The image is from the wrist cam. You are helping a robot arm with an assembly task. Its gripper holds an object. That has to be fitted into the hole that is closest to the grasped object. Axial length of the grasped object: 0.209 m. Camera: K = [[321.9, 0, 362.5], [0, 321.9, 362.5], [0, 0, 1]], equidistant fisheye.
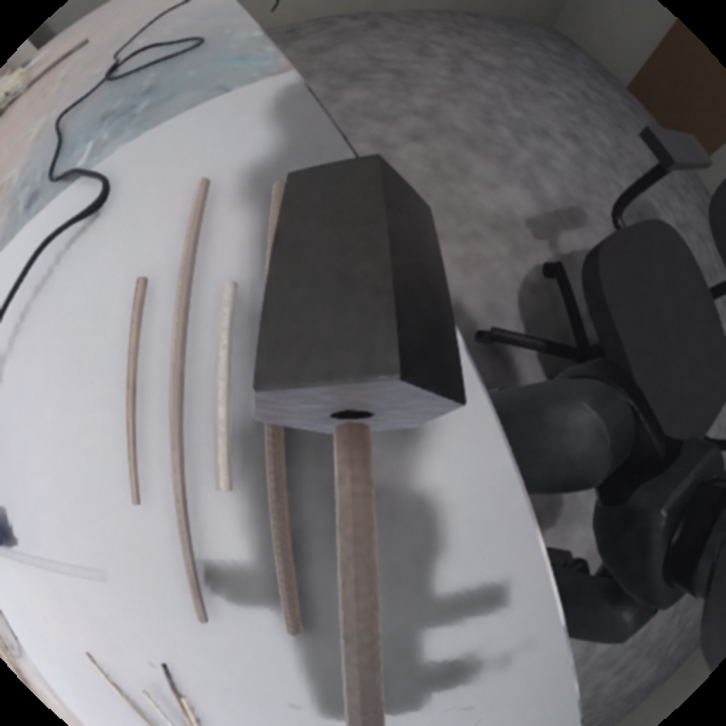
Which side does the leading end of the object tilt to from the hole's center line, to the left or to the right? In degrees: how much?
1 deg left
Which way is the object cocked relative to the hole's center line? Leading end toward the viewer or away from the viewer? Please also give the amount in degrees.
7 deg away
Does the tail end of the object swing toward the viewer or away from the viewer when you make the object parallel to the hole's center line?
away
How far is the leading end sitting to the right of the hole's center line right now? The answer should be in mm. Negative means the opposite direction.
0
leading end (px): (351, 427)
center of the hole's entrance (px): (352, 415)
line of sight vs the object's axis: 72 deg
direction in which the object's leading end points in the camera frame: [-0.04, -0.87, 0.49]
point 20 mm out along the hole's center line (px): (354, 519)
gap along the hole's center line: 2 mm
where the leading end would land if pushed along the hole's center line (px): (351, 415)
